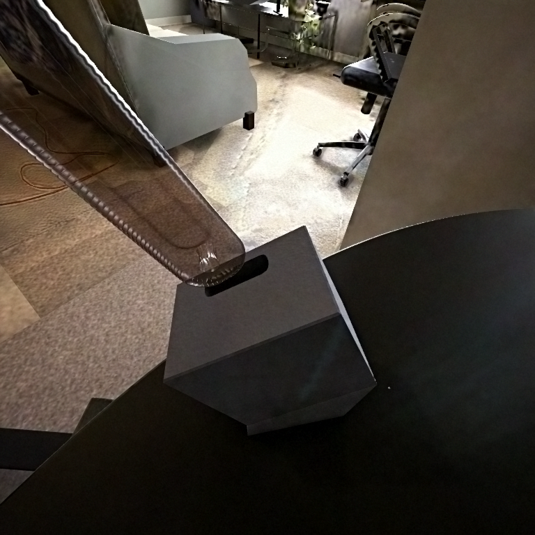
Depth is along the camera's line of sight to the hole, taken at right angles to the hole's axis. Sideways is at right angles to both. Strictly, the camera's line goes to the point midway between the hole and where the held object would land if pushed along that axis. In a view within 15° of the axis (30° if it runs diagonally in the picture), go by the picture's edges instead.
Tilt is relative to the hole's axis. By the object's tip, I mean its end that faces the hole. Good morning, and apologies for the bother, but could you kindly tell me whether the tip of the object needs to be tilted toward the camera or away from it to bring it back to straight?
Toward

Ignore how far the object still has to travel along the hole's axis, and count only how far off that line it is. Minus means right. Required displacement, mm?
-2.2 mm

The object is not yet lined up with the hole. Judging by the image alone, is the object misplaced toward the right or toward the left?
Toward the left

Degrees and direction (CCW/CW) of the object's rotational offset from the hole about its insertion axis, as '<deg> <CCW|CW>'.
7 CCW

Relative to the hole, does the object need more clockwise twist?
Yes.

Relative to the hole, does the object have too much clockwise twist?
No.
